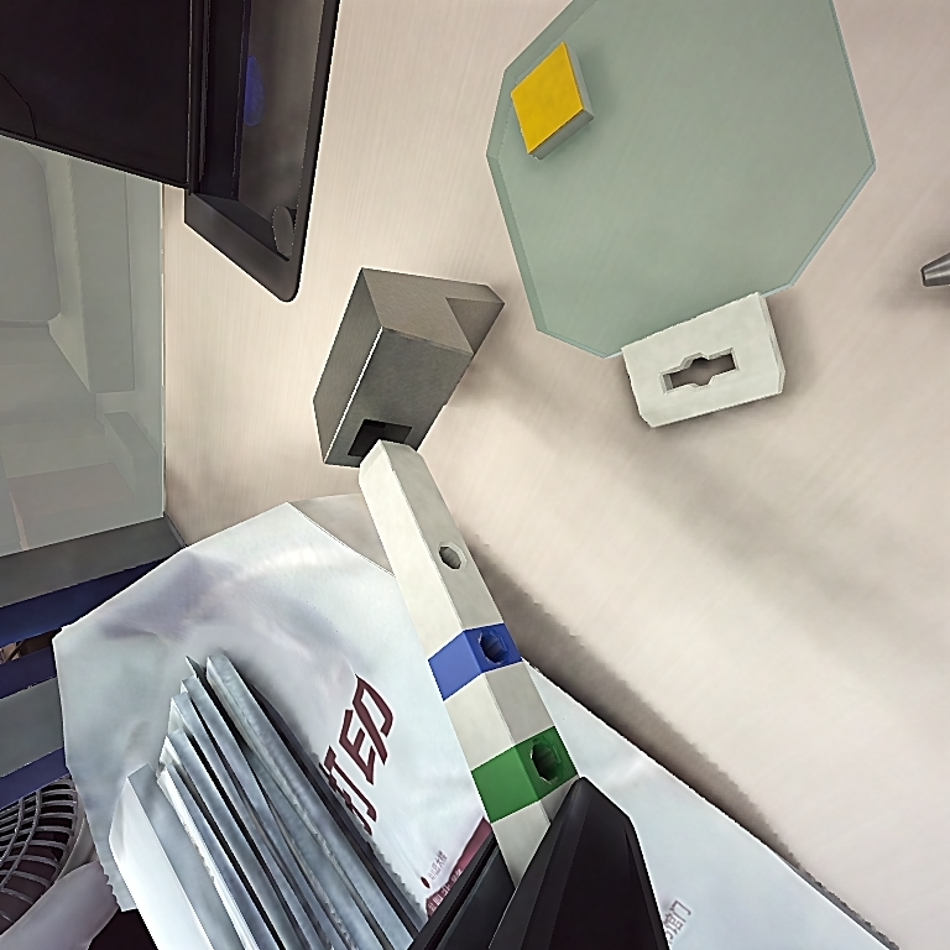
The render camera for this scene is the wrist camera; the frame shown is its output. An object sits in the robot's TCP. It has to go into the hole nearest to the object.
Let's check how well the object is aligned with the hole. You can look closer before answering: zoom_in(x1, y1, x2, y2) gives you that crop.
zoom_in(300, 380, 520, 600)
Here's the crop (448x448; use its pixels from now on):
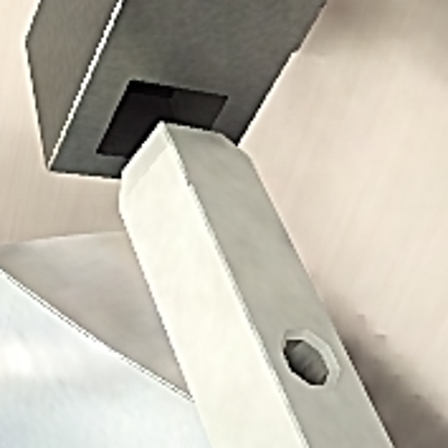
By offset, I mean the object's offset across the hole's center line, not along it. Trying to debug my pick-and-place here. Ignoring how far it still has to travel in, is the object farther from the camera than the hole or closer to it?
Farther
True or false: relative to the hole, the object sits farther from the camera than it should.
True
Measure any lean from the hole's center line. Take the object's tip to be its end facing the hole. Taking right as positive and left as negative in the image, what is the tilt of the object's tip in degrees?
-7°
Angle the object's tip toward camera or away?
away
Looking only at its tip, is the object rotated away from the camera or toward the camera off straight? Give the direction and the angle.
Toward the camera, 4°
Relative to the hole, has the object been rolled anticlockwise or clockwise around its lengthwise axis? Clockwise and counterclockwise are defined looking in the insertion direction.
clockwise
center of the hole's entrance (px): (162, 125)
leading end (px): (171, 151)
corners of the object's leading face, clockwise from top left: (159, 117), (226, 130), (183, 183), (116, 173)
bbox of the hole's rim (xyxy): [95, 79, 229, 165]
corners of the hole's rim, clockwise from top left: (130, 79), (229, 96), (190, 165), (95, 153)
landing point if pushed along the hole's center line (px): (167, 134)
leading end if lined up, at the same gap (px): (166, 142)
